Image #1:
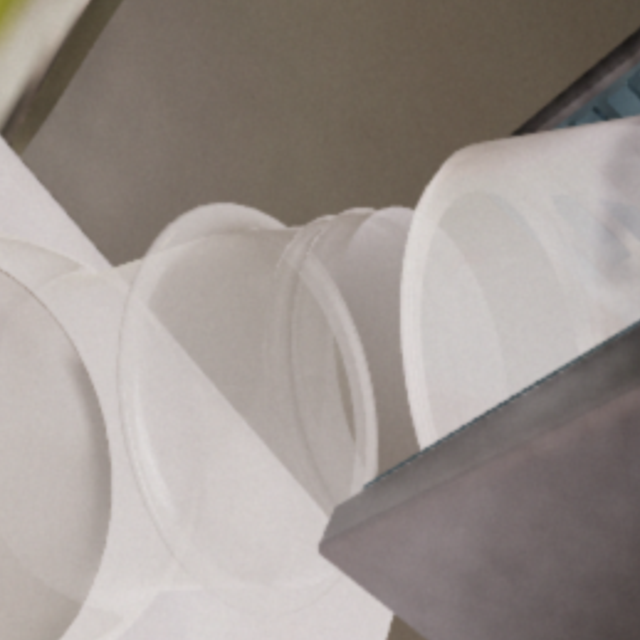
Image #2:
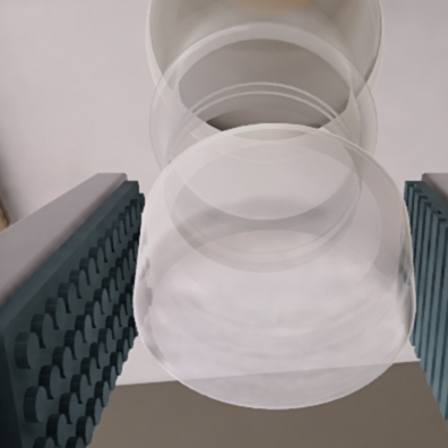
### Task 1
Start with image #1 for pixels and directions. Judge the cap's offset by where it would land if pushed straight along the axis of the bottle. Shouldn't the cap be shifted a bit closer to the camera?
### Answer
Yes
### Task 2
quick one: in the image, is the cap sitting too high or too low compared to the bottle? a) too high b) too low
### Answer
b
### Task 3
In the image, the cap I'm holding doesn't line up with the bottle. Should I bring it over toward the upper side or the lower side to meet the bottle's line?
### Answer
upper
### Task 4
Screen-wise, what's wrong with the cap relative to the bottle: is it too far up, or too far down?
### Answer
It's too far down on the screen.
